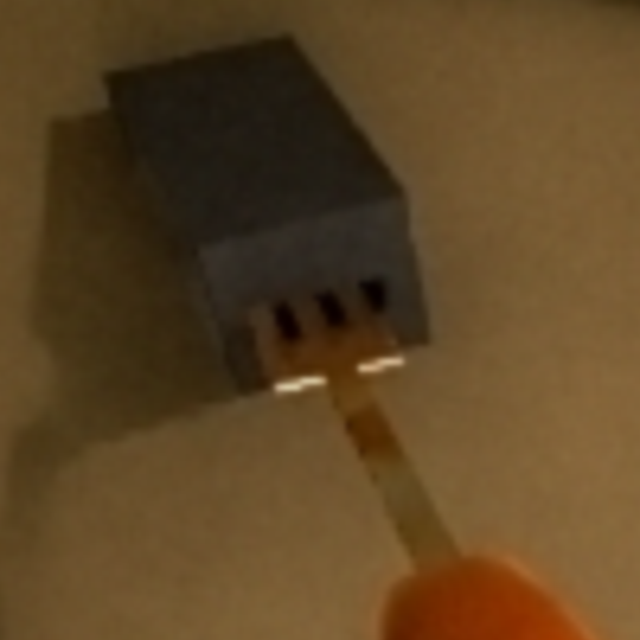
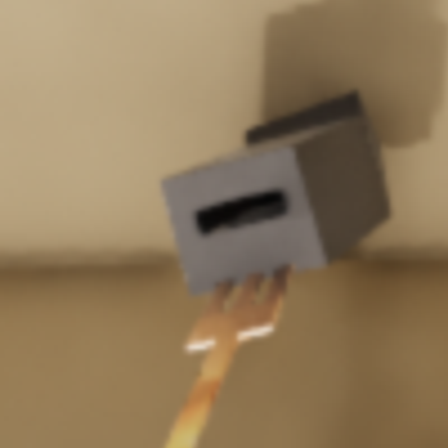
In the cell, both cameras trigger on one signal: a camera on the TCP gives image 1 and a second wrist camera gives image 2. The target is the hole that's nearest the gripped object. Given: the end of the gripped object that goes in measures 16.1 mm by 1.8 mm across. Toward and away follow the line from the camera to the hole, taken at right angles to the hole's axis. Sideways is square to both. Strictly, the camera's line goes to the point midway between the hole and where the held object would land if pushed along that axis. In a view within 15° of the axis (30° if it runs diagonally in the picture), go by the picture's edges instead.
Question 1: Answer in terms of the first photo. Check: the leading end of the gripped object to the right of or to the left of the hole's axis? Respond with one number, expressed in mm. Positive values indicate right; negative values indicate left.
-1.6
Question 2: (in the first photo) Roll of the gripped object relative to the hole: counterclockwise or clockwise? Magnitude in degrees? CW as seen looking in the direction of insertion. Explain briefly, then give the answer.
Across its leading end, its midline runs from [243, 311] to [356, 285]
Matched to the hole, that would run from [243, 312] to [356, 285]
So it's rolled about 0°
Final answer: 0 degrees
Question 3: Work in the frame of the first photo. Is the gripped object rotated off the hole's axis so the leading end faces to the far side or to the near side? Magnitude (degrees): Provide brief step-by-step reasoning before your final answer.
If it were straight, the gripped object would be seen about 32° from end-on
It's seen about 19° from end-on
Its rear end leans 32 - 19 = 13° to the near side, so its leading end points to the far side
Final answer: far side, 13 degrees
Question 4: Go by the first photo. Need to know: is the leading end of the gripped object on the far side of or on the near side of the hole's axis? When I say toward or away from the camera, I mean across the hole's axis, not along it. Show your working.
The first photo: leading end at [300, 298], hole at [322, 311]
The second photo: leading end at [256, 274], hole at [240, 212]
Let g be the gap along the axis, d the offset away from the first photo's camera, and s the offset to the right in the first photo
s ≈ -1.6 mm
In the first photo it looks -2.6 mm out along the axis: 0.55 g + 0.84 d + 0.01 s = -2.6
In the second photo it looks 11.4 mm across the axis (down is positive): -1.0 d + 0.07 s = 11.4
Solving: g = 12.9 mm, d = -11.5 mm
Final answer: near side
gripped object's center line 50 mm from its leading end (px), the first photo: [384, 446]
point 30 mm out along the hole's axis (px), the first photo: [392, 427]
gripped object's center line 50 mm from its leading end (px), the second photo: [197, 413]
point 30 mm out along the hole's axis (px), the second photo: [185, 241]
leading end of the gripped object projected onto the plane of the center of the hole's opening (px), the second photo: [277, 260]
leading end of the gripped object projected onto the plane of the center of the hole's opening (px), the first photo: [272, 250]
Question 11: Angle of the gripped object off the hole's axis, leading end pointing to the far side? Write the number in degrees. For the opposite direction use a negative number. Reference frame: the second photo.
1
